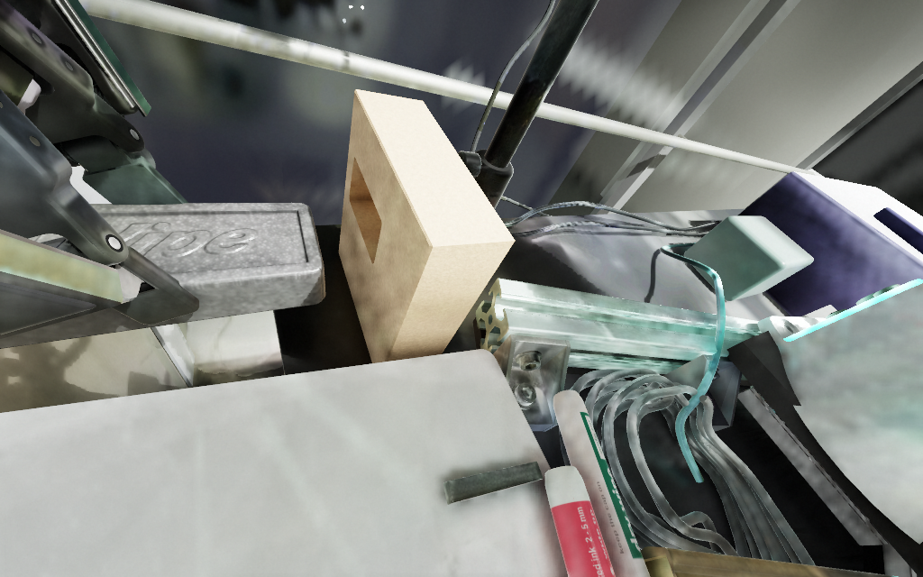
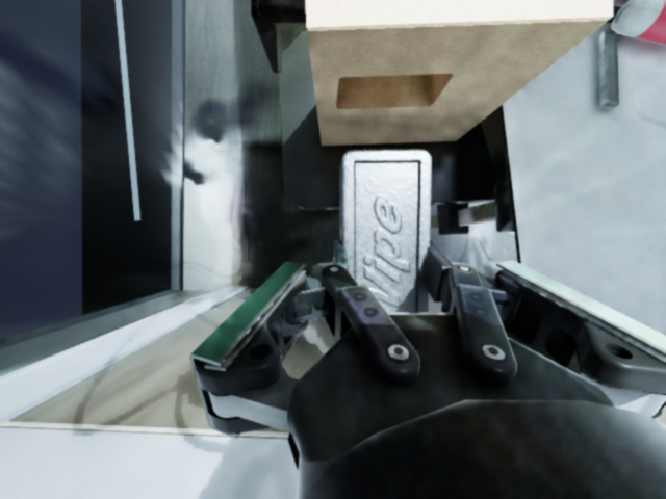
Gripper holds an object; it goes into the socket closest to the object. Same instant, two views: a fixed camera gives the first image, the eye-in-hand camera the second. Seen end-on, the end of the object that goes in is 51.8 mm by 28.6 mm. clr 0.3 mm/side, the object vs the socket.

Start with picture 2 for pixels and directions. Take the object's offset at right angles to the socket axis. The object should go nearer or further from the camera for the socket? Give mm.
Nearer, 28.3 mm.
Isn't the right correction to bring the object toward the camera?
Yes
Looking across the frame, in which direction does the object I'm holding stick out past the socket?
To the left.
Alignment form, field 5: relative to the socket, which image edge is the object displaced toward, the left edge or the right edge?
Left edge
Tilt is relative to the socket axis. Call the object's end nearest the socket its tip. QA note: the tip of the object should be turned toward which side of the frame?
Left
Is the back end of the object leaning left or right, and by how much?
Left, 2°
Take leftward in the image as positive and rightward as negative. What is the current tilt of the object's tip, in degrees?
-2°
